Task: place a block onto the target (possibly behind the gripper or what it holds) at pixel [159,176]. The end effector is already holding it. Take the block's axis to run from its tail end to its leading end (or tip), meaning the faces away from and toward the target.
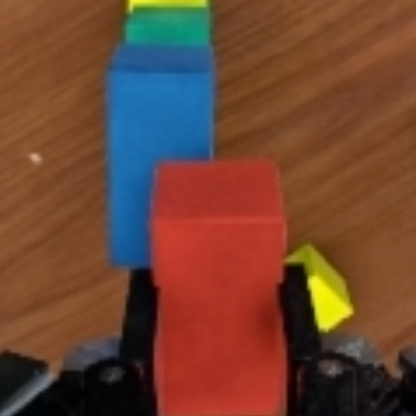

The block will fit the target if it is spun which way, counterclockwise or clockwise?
clockwise
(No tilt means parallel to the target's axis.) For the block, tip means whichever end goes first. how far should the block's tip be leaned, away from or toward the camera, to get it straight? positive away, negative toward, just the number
+3°
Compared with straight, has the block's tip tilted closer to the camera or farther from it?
Closer to the camera.
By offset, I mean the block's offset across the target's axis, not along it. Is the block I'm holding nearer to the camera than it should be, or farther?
It's farther than it should be.
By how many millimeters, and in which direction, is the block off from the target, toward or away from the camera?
15.5 mm away from the camera
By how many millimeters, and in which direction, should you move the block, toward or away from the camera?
15.5 mm toward the camera
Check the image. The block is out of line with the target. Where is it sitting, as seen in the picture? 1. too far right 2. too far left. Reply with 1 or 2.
1
